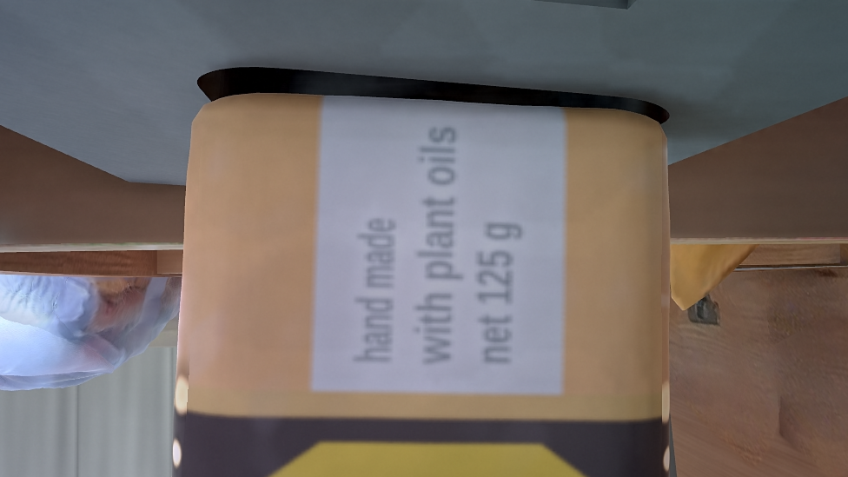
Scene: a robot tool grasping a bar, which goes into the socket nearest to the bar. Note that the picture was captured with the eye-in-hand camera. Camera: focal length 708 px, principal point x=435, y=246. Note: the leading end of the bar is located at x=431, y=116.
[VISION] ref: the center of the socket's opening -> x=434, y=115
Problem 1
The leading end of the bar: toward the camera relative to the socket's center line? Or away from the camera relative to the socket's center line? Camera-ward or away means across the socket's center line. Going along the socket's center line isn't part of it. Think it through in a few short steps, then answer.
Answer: Leading end at x=431, y=116, socket at x=434, y=115
Gap along the axis ≈ 1.4 mm
Pushed straight in, it lands at x=432, y=104
Its miss has a component of 11.1 px toward the camera
Scale that way ≈ 2.0 px/mm
Offset = 11.1 / 2.0 = 5.6 mm
Answer: toward
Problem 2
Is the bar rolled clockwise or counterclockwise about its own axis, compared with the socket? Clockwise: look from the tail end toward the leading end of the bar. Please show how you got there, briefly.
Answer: Across its leading end, its midline runs from x=221, y=108 to x=634, y=123
Matched to the socket, that would run from x=219, y=105 to x=631, y=126
So it's rolled about 3° counterclockwise
Answer: counterclockwise
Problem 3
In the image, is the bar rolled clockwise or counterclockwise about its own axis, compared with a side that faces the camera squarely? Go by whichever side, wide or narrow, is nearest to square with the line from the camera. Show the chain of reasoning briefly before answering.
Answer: Across its leading end, its midline runs from x=221, y=108 to x=634, y=123
Square to the camera, that would run from x=224, y=110 to x=637, y=121
So it's rolled about 3° clockwise
Answer: clockwise
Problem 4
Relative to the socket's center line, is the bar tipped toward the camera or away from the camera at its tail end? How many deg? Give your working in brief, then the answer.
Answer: Leading end at x=431, y=116
30 mm back along its center line: x=425, y=366
If it were straight, that would be at x=418, y=365
The difference has a component of 0.1 px away from the camera
At about 0.94 px/mm, that's 0.1 / 0.94 = 0.1 mm
Its tail end leans asin(0.1 / 30) = 0° that way
Answer: 0°
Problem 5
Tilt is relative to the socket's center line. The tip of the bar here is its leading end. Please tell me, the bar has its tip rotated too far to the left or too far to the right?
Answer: Too far to the left.
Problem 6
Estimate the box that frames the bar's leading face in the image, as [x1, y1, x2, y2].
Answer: [192, 77, 674, 143]
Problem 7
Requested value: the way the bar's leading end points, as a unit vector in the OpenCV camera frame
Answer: [0.02, -1.00, 0.06]
